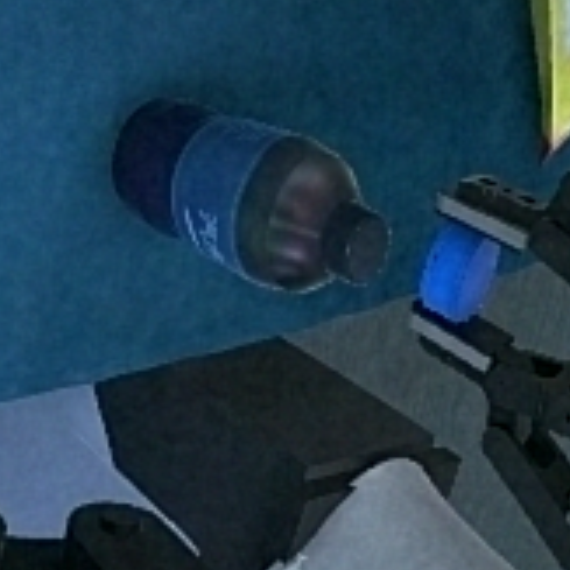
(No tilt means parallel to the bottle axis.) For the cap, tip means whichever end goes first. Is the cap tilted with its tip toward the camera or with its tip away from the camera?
It's tilted 11° with its tip toward the camera.

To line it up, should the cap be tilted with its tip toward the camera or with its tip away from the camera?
Tilt it 11° with its tip away from the camera.

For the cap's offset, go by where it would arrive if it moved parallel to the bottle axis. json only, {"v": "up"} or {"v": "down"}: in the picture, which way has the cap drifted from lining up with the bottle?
{"v": "up"}
